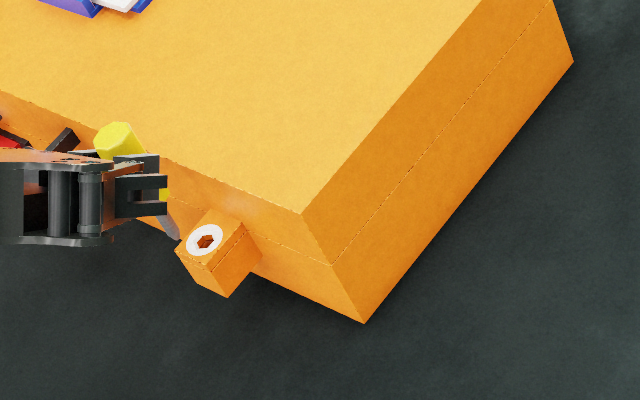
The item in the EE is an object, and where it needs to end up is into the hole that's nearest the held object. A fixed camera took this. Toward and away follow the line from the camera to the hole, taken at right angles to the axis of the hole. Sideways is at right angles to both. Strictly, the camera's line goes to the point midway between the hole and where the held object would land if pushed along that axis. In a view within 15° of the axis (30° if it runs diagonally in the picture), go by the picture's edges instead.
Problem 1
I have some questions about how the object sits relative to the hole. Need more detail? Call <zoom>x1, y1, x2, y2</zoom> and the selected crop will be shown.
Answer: <zoom>140, 180, 240, 280</zoom>
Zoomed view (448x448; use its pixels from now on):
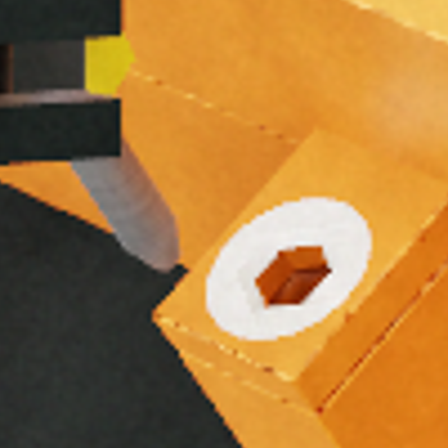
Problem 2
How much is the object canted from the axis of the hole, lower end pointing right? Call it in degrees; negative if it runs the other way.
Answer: -1.2
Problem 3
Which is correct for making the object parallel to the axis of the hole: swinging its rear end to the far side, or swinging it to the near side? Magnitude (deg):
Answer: near side, 1.4°
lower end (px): (169, 262)
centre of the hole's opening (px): (287, 268)
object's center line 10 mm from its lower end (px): (118, 183)
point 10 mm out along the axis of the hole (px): (237, 194)
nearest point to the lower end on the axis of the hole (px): (252, 216)
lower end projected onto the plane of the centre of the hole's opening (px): (205, 314)
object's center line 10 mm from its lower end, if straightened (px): (117, 186)
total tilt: 1.8°
